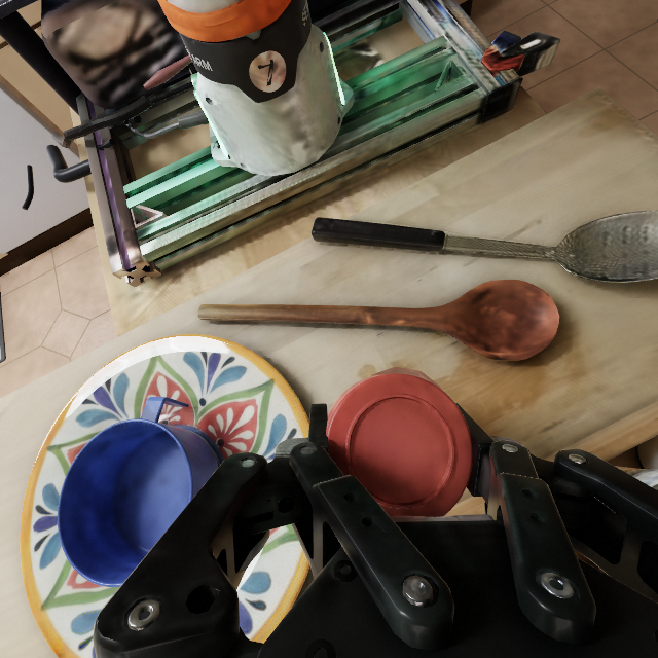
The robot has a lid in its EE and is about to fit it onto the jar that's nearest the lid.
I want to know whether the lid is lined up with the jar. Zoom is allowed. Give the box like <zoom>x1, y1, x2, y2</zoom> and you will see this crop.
<zoom>280, 290, 550, 560</zoom>
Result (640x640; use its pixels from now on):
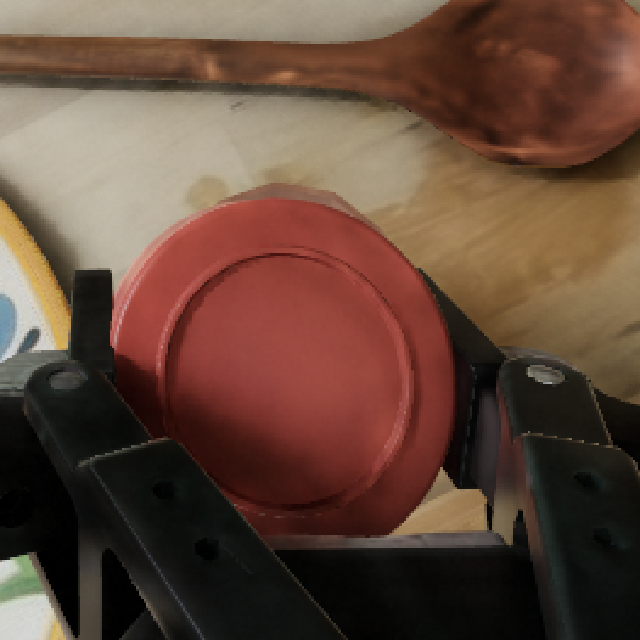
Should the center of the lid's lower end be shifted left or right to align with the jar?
Right
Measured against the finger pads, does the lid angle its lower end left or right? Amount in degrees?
Right, 1 degree
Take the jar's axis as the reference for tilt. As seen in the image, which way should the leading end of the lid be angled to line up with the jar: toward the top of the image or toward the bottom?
bottom
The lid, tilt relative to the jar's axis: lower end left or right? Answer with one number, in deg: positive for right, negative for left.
-13
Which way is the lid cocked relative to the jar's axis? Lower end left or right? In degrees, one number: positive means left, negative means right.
13
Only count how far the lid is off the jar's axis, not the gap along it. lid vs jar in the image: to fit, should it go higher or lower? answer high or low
high
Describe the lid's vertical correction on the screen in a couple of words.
Move it up
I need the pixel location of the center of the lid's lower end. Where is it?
[260, 361]
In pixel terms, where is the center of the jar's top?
[285, 297]
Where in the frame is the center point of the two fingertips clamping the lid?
[241, 308]
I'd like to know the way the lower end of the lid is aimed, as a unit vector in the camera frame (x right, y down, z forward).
[-0.03, 0.20, 0.98]
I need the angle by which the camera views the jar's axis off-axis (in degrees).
5 degrees
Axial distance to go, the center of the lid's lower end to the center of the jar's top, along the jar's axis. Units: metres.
Unclear when looking along the axis: roughly 0.0200 to 0.0400 m. A look from the side would settle it.
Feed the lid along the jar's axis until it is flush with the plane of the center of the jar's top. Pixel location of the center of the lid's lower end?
[265, 364]
